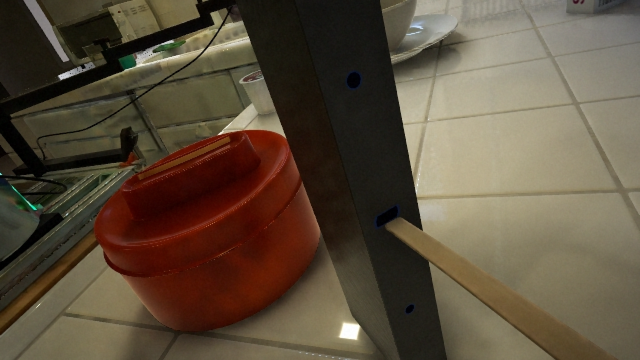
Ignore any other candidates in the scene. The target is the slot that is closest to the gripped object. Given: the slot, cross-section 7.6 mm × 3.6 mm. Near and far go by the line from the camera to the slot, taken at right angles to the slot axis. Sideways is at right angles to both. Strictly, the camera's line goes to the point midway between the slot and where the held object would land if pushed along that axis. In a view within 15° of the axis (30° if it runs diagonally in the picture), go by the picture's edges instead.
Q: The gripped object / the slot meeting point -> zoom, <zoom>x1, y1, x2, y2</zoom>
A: <zoom>350, 160, 490, 300</zoom>
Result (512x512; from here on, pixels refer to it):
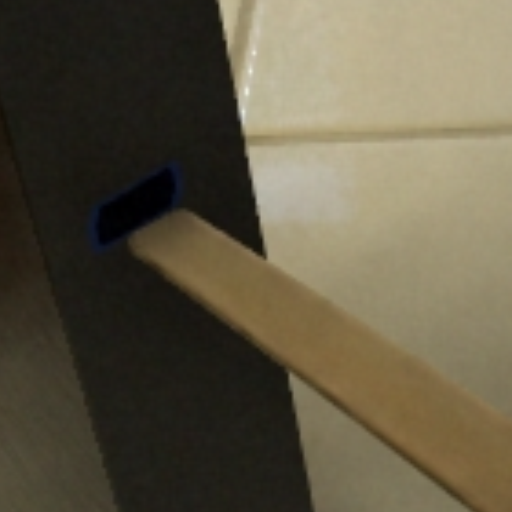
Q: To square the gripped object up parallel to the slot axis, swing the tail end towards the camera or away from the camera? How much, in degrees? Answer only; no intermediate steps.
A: away, 13°
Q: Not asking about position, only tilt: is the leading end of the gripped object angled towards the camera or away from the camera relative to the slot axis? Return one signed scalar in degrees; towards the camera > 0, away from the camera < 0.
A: -13
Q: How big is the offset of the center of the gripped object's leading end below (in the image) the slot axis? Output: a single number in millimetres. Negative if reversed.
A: 0.4
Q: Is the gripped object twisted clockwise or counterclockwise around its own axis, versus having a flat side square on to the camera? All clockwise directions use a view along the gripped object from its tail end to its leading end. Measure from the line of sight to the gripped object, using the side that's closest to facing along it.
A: clockwise
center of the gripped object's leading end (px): (156, 228)
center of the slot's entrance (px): (136, 207)
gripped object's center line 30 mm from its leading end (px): (402, 419)
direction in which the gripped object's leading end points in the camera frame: [-0.27, -0.25, 0.93]
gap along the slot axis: 3.1 mm
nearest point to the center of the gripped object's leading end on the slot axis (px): (160, 224)
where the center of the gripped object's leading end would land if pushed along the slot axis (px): (132, 210)
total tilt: 13°
